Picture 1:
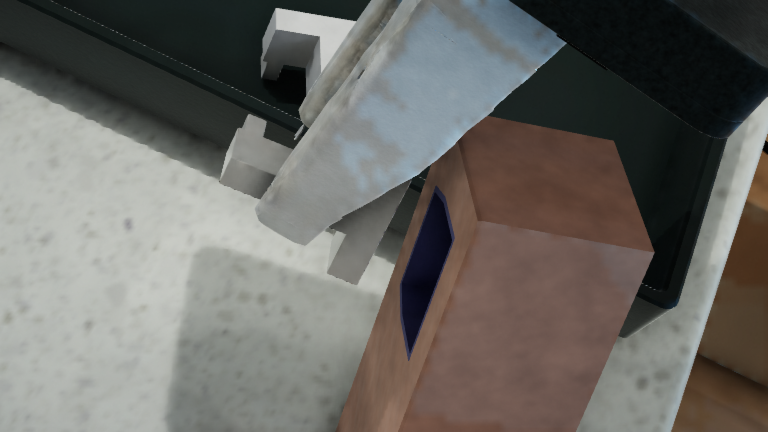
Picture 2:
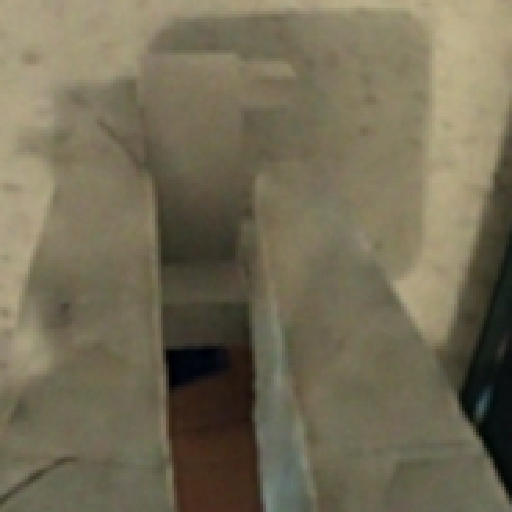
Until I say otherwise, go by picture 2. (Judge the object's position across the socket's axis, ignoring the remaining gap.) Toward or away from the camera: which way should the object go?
Away from the camera

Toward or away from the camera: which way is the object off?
Toward the camera

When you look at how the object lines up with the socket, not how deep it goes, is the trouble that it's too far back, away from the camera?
No

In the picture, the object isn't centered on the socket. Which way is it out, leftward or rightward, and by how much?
Rightward, 9.8 mm

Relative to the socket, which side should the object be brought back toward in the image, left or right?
Left

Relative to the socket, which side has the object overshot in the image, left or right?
Right

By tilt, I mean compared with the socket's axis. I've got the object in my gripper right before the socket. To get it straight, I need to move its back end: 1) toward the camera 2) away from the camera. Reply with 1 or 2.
2

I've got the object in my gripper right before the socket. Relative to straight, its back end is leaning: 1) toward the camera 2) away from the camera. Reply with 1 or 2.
1

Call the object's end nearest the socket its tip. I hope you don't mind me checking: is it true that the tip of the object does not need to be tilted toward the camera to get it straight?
No

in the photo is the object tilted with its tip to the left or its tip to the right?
left

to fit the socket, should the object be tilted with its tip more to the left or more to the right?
right

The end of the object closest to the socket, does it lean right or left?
It leans left.
